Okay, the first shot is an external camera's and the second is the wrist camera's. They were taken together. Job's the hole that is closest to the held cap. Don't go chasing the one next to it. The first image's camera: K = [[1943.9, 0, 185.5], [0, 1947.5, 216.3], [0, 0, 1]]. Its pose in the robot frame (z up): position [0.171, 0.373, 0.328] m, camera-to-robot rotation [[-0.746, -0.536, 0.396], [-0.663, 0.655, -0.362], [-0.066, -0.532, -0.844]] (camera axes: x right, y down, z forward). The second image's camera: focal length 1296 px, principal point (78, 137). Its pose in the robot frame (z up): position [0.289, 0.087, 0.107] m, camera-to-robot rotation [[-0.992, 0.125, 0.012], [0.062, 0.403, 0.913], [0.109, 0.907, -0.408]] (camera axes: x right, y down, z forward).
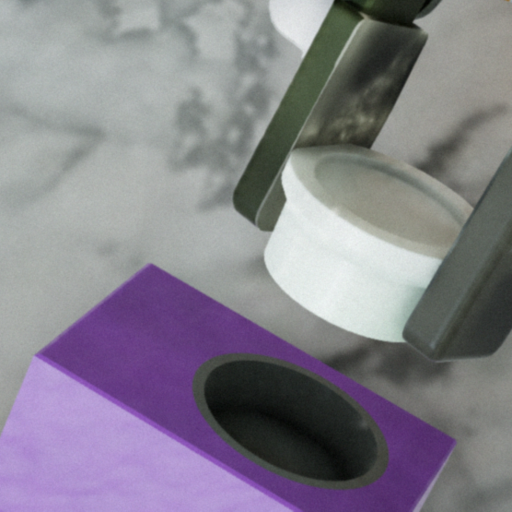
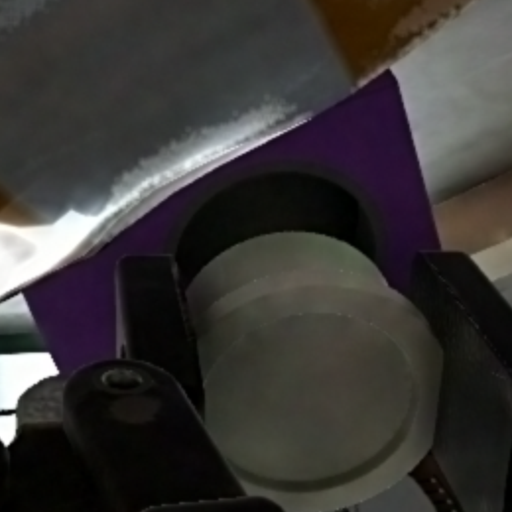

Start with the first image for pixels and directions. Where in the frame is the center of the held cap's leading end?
(348, 288)
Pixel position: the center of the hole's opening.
(291, 418)
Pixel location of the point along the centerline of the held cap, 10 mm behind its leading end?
(374, 235)
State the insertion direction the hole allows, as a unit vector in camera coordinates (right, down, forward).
[-0.36, 0.82, 0.44]
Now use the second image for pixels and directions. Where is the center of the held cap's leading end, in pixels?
(284, 326)
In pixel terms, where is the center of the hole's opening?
(275, 259)
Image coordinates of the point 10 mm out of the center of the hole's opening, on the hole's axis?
(288, 298)
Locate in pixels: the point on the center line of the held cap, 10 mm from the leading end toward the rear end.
(298, 371)
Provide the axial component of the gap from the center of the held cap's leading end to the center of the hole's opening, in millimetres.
22.4
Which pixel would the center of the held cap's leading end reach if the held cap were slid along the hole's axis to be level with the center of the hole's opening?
(254, 235)
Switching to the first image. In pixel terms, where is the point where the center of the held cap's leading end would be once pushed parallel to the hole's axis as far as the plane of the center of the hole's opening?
(292, 400)
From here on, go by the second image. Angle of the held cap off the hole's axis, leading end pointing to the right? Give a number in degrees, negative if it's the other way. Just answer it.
1
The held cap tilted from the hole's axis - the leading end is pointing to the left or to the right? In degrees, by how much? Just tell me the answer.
1° right
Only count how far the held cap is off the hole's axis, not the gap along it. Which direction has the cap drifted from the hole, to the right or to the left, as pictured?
It has drifted to the left.
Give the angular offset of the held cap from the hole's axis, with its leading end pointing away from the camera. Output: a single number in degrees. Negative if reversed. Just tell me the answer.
2
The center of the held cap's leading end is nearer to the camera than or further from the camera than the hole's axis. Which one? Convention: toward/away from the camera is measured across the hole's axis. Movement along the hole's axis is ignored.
nearer
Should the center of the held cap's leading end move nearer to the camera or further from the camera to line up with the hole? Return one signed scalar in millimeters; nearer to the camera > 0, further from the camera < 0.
-5.3
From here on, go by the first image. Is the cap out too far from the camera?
Yes
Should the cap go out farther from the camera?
No
